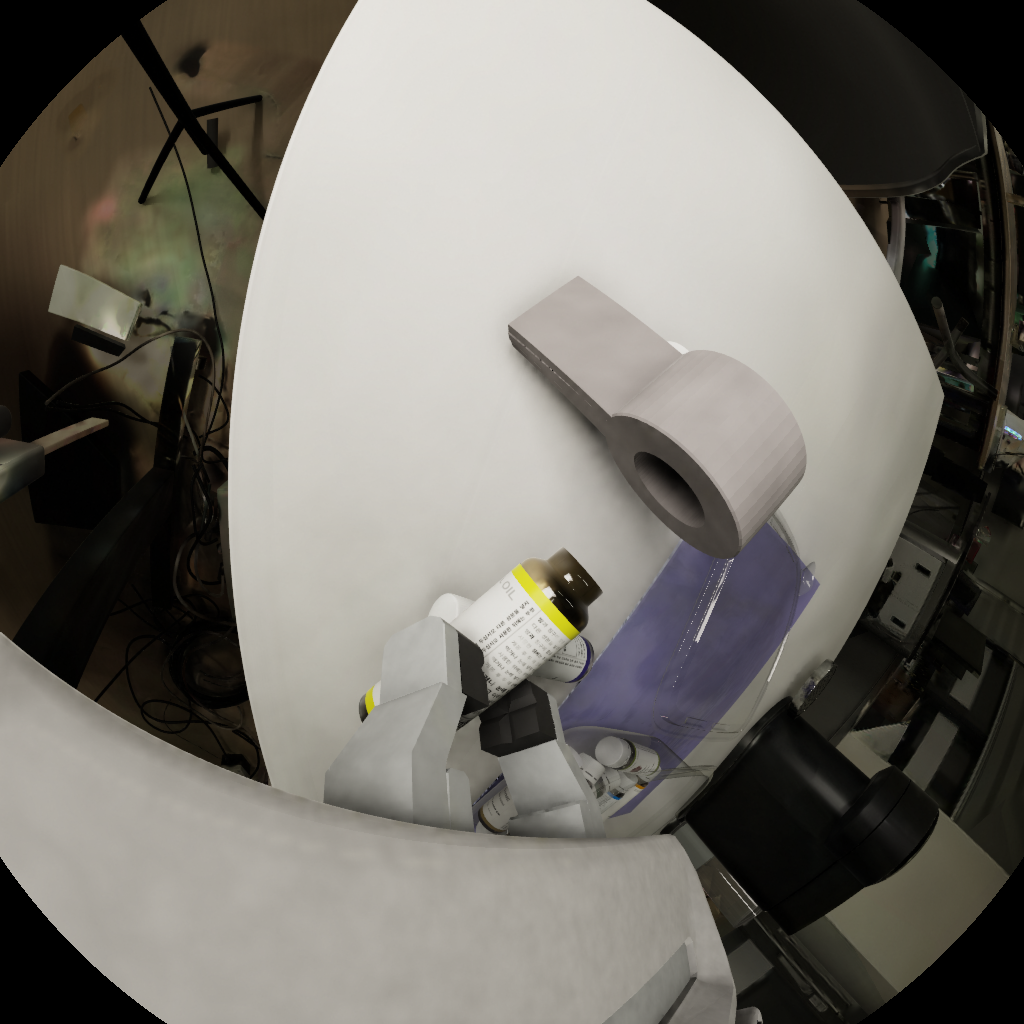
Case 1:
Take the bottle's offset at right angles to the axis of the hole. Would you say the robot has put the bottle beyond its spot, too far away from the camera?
No
